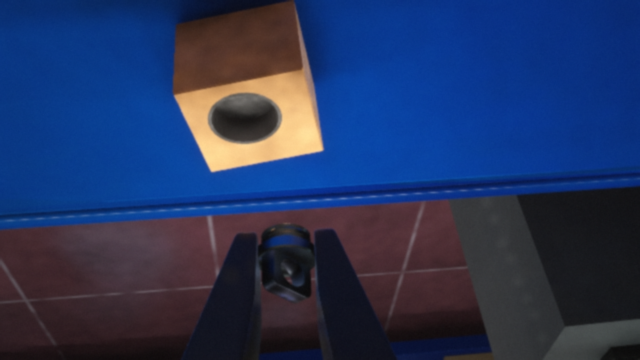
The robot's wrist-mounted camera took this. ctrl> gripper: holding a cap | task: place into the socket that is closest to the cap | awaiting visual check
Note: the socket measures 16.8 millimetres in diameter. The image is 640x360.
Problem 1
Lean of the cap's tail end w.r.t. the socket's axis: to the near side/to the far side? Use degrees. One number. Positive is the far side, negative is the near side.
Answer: 0
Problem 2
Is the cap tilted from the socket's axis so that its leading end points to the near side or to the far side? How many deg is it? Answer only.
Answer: 0°
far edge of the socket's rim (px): [247, 141]
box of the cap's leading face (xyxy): [261, 222, 310, 248]
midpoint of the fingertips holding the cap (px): [280, 242]
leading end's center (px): [285, 235]
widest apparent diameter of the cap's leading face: 49 px
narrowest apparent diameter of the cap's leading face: 26 px
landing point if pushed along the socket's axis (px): [273, 98]
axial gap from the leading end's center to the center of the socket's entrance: 40.2 mm
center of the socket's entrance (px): [245, 119]
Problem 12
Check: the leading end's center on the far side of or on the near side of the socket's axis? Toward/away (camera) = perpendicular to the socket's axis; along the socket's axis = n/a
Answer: near side
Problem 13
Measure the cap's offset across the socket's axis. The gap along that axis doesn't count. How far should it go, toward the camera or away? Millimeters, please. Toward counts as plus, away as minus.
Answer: -6.6 mm
